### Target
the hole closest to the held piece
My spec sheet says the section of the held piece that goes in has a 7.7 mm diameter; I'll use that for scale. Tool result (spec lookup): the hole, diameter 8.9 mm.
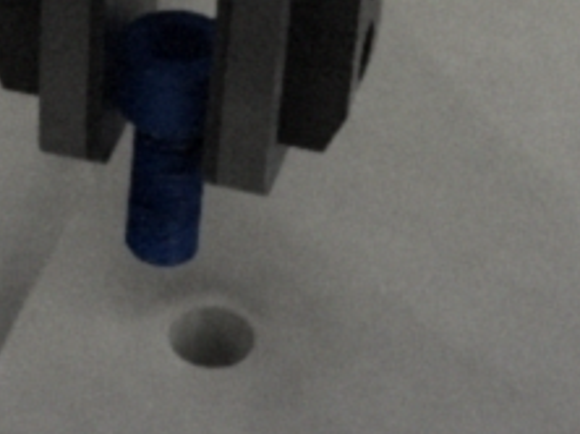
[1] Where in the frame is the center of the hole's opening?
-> (211, 335)
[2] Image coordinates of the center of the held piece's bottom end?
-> (161, 244)
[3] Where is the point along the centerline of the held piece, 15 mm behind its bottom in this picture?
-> (171, 132)
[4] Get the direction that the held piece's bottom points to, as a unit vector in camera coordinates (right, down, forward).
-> [-0.09, 0.78, 0.63]
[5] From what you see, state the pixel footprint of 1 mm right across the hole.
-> 9.4
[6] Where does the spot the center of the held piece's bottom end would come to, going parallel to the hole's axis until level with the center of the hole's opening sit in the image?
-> (155, 311)
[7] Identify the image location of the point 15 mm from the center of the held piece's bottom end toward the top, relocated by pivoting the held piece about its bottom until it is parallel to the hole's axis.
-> (169, 139)
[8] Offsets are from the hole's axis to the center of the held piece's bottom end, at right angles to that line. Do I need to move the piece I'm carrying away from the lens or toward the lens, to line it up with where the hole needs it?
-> I need to move it toward the lens.
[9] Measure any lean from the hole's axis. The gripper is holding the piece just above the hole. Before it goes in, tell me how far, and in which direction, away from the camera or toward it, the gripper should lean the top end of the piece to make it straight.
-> 5 degrees, toward the camera
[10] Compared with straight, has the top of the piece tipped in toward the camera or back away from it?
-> It has tipped 5 degrees back away from the camera.
